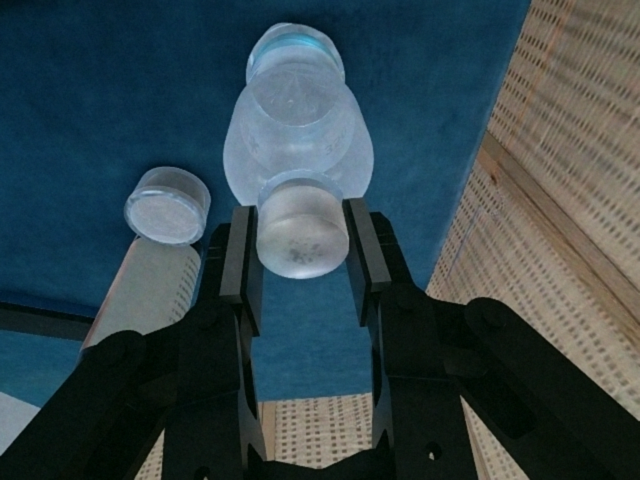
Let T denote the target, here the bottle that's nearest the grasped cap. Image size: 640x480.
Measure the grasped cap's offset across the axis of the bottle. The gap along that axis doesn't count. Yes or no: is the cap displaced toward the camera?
No
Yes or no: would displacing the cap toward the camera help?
Yes
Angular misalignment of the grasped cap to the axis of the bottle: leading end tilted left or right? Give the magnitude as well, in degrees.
Left, 1°
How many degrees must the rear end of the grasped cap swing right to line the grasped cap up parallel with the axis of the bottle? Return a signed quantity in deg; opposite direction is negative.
-1
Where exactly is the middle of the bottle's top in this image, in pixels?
(301, 207)
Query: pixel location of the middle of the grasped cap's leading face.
(301, 220)
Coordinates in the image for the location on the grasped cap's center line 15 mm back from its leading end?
(303, 251)
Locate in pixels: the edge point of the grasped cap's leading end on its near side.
(300, 185)
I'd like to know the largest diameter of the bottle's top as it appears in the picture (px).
87 px
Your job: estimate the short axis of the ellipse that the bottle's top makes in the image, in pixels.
68 px
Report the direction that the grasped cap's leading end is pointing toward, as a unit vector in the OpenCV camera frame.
[-0.09, -0.72, 0.69]
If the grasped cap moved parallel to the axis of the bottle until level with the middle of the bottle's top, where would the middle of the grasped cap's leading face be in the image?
(301, 211)
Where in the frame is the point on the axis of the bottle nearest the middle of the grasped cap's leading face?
(301, 215)
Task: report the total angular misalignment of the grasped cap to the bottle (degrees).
1°
